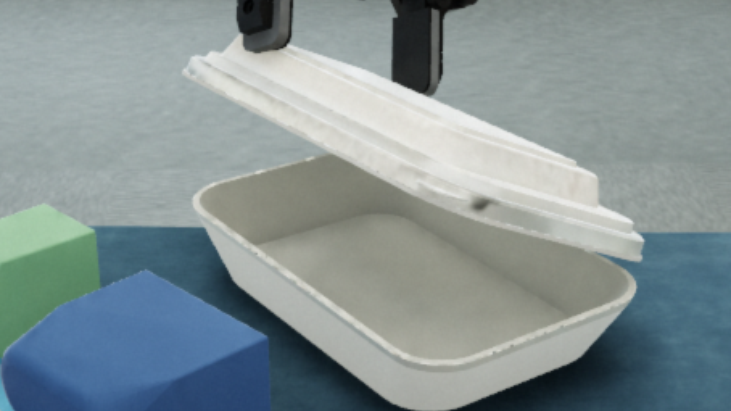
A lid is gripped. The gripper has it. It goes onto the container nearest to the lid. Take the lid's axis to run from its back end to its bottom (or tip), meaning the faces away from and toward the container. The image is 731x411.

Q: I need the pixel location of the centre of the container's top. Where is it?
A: (403, 237)

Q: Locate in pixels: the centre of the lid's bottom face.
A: (401, 163)

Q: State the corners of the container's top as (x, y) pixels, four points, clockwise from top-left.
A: (173, 193), (385, 135), (662, 288), (427, 378)

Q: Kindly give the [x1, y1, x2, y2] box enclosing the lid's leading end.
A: [181, 74, 637, 261]

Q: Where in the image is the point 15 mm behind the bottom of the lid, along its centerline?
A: (414, 128)

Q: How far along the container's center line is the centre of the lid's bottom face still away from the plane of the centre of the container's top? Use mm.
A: 29 mm

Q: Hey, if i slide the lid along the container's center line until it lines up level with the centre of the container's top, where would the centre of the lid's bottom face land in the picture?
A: (401, 227)

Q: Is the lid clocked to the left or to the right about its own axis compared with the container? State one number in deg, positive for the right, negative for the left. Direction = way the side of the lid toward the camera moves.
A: 0

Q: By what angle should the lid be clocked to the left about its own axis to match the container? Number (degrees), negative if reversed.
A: 0

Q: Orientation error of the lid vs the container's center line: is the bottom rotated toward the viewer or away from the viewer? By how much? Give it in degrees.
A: Toward, 18 deg

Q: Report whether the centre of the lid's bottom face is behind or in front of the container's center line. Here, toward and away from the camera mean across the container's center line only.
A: Behind

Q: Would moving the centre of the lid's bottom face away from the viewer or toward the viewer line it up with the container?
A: Toward

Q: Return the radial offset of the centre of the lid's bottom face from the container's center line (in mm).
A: 9 mm
